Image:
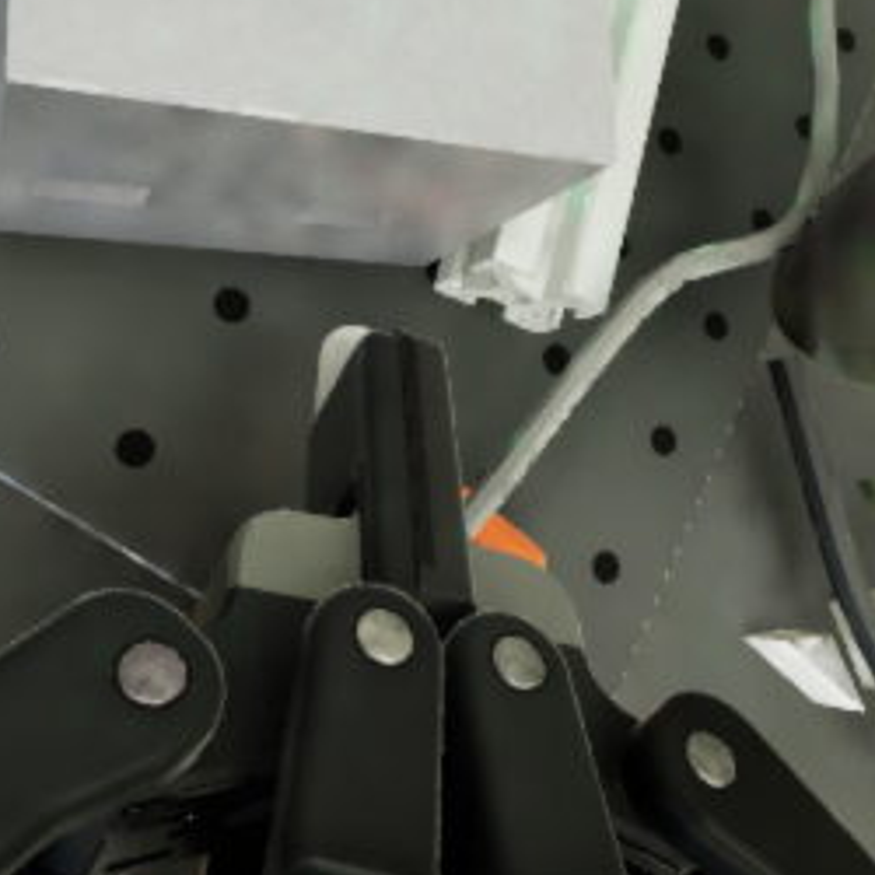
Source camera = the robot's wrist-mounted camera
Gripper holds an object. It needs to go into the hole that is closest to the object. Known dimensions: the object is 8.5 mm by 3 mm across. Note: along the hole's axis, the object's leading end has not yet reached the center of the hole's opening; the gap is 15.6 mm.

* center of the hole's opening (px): (346, 218)
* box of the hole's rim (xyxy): [292, 206, 401, 229]
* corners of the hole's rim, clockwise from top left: (292, 221), (310, 206), (401, 215), (380, 229)
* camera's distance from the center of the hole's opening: 14.5 cm
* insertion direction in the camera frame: [-0.03, -0.98, 0.17]
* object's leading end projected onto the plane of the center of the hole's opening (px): (354, 216)
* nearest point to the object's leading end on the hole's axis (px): (348, 331)

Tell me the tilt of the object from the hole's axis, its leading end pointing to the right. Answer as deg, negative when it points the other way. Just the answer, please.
+6

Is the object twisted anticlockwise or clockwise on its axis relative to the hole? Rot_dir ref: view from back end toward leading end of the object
anticlockwise

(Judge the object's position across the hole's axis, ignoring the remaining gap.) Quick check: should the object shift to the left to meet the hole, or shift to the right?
It should shift to the left.
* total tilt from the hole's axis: 11°
